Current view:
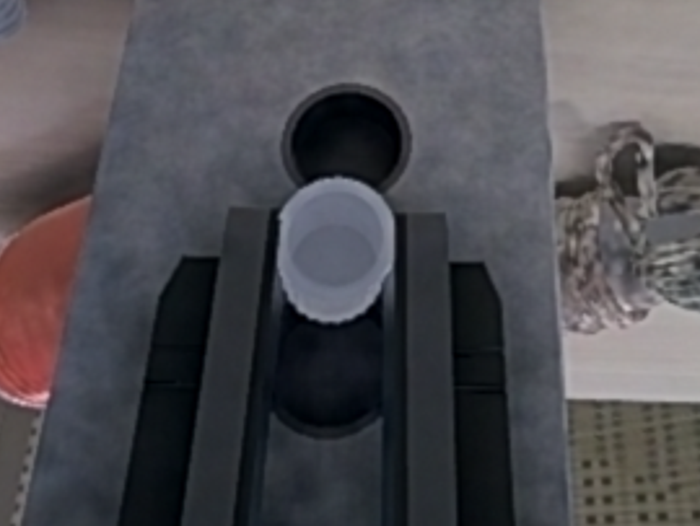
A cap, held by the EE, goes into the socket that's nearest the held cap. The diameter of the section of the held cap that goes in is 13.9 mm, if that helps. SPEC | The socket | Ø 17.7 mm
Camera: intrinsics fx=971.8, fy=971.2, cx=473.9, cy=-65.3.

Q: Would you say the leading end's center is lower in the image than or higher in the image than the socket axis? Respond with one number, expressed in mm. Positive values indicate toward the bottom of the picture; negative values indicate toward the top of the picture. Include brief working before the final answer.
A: Leading end at [333, 270], socket at [332, 357]
Gap along the axis ≈ 9.9 mm
Pushed straight in, it lands at [336, 290]
Its miss has a component of 67.7 px toward the top of the picture
Scale that way ≈ 7.39 px/mm
Offset = 67.7 / 7.39 = 9.2 mm
Answer: -9.2
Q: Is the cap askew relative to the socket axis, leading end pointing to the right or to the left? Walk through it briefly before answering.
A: Leading end at [333, 270]
10 mm back along its center line: [334, 252]
If it were straight, that would be at [330, 248]
The difference has a component of 4.7 px to the right
At about 7.85 px/mm, that's 4.7 / 7.85 = 0.6 mm
Its tail end leans asin(0.6 / 10) = 3° that way, so its leading end points to the left
Answer: Left
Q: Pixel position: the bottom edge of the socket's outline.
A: [326, 428]
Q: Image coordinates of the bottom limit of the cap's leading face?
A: [329, 324]
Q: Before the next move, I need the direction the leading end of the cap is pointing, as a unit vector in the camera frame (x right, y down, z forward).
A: [-0.14, 0.53, 0.84]
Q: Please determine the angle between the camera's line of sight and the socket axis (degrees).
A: 12 deg
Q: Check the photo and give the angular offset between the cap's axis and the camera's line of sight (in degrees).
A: 13 deg
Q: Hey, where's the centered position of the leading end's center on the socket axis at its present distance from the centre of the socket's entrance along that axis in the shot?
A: [329, 341]
